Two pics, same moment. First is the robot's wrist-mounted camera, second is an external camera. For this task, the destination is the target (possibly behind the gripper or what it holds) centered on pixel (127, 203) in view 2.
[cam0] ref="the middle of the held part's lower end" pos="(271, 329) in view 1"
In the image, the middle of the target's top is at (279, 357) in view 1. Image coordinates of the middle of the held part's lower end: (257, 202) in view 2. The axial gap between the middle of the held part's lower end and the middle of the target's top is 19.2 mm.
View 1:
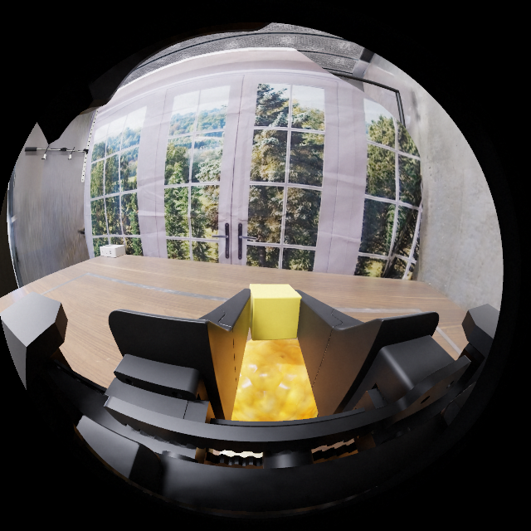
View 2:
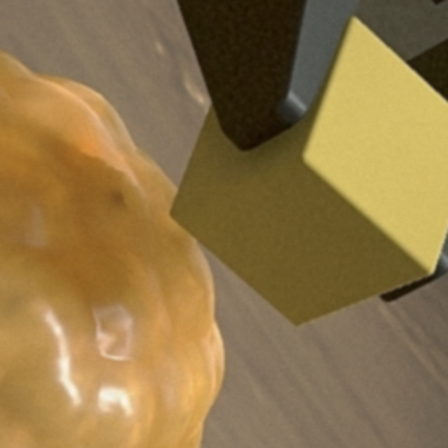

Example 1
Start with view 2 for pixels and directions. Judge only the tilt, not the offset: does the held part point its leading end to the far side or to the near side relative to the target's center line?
Far side
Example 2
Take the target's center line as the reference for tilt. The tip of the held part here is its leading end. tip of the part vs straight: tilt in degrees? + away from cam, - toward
+6.8°
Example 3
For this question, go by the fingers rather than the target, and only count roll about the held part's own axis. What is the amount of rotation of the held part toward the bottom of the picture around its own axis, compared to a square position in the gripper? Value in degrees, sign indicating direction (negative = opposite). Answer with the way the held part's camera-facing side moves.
6.0
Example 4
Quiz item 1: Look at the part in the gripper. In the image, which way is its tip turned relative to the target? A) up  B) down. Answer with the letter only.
A
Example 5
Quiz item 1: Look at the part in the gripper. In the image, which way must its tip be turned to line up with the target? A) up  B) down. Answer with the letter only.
B
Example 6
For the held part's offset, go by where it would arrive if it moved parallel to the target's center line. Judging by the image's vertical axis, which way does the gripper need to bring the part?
Up
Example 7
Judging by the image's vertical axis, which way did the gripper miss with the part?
Down
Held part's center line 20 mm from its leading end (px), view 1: (273, 297)
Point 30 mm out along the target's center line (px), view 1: (285, 318)
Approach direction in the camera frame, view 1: [-0.06, 0.96, 0.29]
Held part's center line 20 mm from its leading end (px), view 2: (368, 154)
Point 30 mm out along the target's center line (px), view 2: (293, 113)
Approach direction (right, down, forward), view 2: [-0.66, 0.36, 0.65]
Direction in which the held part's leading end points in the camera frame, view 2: [-0.62, 0.27, 0.74]
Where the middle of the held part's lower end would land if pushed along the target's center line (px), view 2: (151, 258)
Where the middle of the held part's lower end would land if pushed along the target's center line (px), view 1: (268, 352)
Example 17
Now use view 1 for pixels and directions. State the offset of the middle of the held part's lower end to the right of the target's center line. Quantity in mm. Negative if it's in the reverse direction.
-7.3
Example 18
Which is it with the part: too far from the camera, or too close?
Too far from the camera, 3.2 mm.
